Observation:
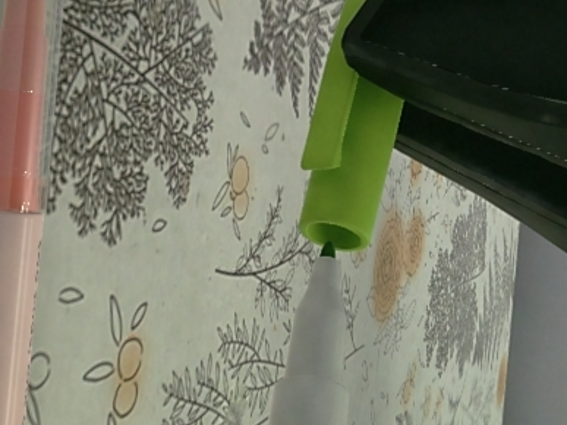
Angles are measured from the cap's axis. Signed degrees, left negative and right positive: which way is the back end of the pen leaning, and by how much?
+6.2°

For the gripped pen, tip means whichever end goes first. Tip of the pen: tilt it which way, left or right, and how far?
6.2° to the right

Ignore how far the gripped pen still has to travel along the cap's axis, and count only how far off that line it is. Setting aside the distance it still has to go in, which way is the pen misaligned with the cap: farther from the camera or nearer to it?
Nearer

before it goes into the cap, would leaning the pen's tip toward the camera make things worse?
no

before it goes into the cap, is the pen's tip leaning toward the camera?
no
